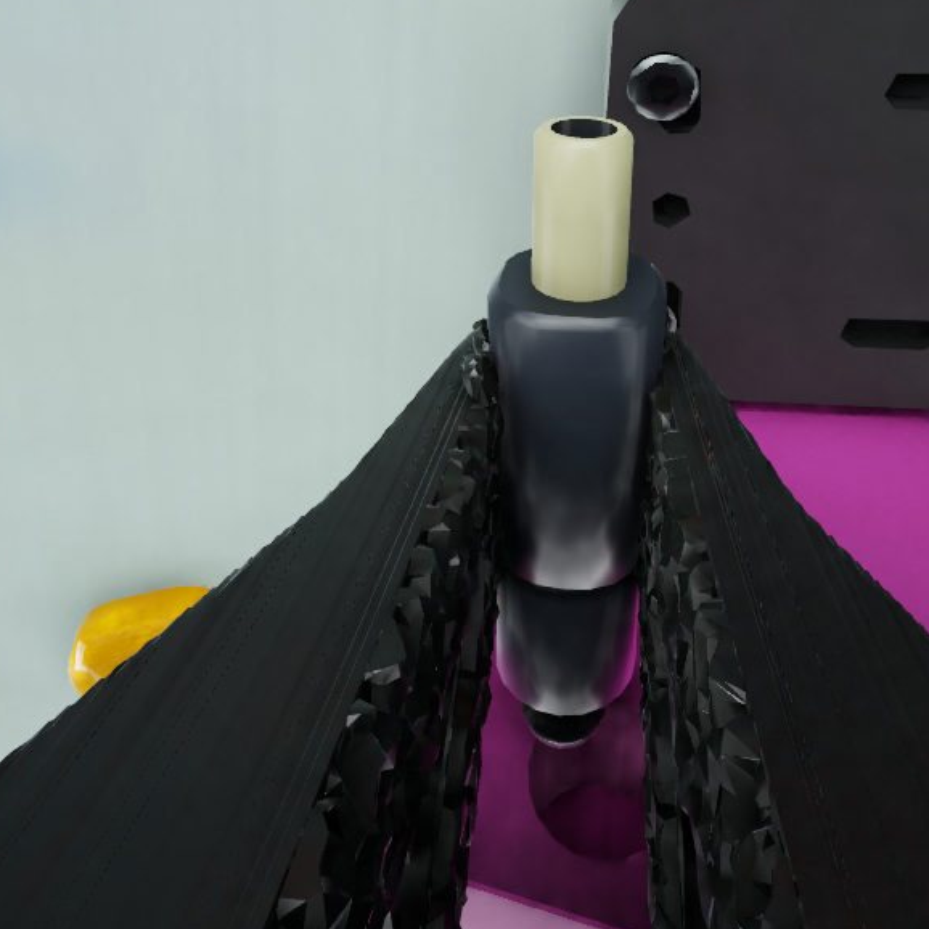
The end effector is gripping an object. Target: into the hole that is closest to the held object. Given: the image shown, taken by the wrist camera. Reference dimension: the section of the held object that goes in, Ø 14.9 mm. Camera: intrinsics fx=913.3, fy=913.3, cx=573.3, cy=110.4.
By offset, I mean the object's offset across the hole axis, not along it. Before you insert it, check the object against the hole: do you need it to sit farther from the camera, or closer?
Closer

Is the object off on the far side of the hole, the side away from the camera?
Yes

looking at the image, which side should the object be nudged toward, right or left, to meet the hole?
right

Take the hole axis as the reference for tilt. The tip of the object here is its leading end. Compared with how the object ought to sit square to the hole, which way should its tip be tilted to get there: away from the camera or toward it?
Away from the camera

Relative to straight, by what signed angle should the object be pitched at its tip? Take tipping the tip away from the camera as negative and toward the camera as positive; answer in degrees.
-9°
